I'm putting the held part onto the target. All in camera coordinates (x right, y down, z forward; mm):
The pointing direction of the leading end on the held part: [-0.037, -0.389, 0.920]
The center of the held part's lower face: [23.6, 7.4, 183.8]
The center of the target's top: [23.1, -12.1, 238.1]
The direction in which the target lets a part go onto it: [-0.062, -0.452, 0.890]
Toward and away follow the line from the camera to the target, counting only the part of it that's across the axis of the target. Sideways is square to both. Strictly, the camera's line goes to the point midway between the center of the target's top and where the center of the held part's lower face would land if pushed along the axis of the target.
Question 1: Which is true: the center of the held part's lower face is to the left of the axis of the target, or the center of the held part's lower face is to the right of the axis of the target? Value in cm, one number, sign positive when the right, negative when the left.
-0.04
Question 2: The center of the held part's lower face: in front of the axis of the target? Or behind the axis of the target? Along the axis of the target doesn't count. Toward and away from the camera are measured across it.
In front
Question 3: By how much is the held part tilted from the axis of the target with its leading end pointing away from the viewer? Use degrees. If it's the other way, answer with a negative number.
+4
